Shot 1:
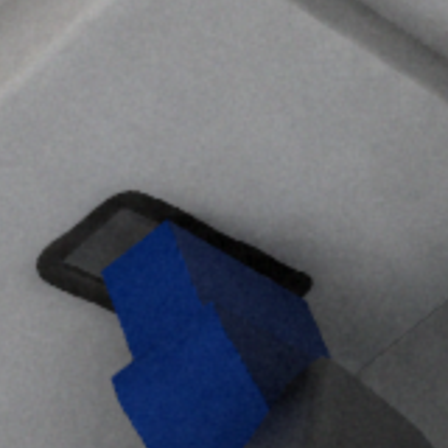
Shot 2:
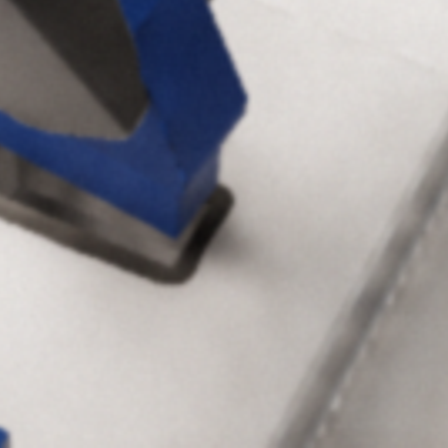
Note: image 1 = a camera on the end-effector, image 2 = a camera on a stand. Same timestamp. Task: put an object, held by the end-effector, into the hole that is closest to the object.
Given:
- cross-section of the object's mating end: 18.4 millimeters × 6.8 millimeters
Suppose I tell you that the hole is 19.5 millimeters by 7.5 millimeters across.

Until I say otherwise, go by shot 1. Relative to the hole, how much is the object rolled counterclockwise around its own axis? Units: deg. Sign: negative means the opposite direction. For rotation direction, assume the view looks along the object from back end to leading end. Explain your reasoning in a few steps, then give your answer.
Across its leading end, its midline runs from [175, 311] to [240, 262]
Matched to the hole, that would run from [177, 313] to [237, 260]
So it's rolled about 5° clockwise
Final answer: -5

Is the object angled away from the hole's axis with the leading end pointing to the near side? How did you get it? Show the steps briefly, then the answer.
If it were straight, the object would be seen about 52° from end-on
It's seen about 54° from end-on
Its back end leans 54 - 52 = 2° to the far side, so its leading end points to the near side
Final answer: yes

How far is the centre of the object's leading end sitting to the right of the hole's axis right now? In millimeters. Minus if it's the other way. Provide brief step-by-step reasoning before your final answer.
Leading end at [207, 287], hole at [178, 277]
Gap along the axis ≈ 2.4 mm
Pushed straight in, it lands at [199, 264]
Its miss has a component of 23.9 px right
Scale that way ≈ 12.77 px/mm
Offset = 23.9 / 12.77 = 1.9 mm
Final answer: 1.9

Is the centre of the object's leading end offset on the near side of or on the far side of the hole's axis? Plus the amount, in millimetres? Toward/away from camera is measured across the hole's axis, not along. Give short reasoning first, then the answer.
Shot 1: leading end at [207, 287], hole at [178, 277]
Shot 2: leading end at [105, 161], hole at [90, 192]
Let g be the gap along the axis, d the offset away from shot 1's camera, and s the offset to the right in shot 1
s ≈ 1.9 mm
In shot 1 it looks 1.5 mm out along the axis: 0.78 g + 0.62 d = 1.5
In shot 2 it looks 2.4 mm out along the axis: 0.55 g - 0.75 d + 0.37 s = 2.4
Solving: g = 2.4 mm, d = -0.5 mm
Final answer: near side, 0.5 mm

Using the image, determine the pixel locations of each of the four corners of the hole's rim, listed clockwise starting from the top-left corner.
[56, 265], [124, 205], [291, 288], [227, 341]

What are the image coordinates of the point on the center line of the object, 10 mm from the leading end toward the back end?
[247, 386]

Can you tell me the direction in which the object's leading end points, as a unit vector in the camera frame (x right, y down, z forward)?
[-0.35, -0.75, 0.57]

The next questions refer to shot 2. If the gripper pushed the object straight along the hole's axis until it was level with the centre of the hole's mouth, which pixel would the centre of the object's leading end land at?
[106, 177]

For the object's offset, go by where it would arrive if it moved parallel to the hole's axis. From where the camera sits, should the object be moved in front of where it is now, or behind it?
in front

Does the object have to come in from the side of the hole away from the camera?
Yes
